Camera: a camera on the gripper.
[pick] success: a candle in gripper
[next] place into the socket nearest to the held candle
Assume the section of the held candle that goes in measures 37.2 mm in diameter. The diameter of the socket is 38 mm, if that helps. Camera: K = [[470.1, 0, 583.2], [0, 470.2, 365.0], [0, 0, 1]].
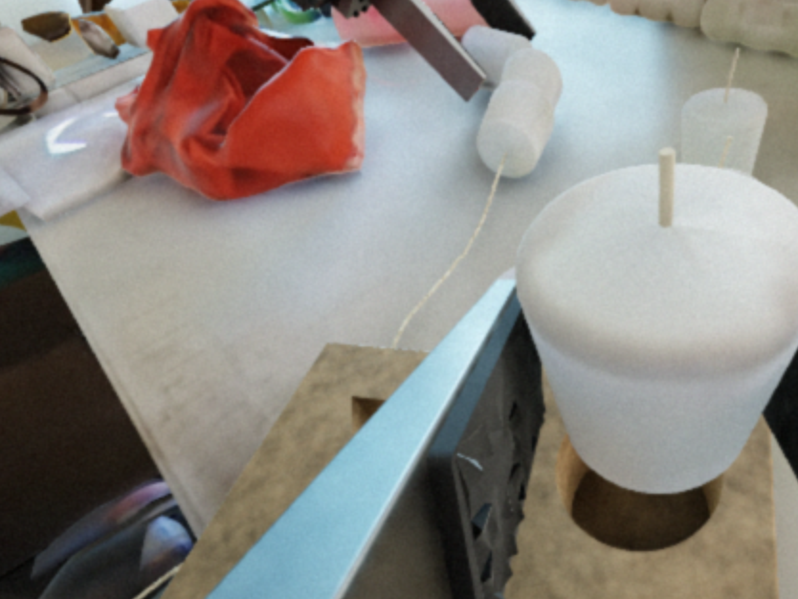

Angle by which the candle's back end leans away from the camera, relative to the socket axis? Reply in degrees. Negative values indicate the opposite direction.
1
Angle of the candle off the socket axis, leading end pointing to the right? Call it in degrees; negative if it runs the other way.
-1
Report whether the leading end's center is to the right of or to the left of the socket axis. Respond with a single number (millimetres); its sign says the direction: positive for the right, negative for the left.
3.5
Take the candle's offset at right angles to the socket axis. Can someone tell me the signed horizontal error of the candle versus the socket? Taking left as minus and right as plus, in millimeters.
+3.5 mm
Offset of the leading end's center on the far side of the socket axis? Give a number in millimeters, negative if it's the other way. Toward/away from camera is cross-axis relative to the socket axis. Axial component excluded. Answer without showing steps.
0.0
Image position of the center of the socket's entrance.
(637, 465)
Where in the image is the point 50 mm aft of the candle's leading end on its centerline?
(670, 156)
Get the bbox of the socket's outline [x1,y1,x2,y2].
[555, 395, 723, 551]
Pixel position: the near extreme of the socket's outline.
(637, 551)
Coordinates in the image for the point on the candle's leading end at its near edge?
(655, 497)
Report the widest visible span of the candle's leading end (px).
181 px
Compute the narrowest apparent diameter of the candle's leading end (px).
152 px
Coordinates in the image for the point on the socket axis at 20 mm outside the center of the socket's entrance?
(636, 421)
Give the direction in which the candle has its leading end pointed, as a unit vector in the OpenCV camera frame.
[0.08, 0.61, 0.79]
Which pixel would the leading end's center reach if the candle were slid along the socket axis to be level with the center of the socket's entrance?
(652, 465)
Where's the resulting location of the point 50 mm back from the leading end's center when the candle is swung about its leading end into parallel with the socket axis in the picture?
(660, 160)
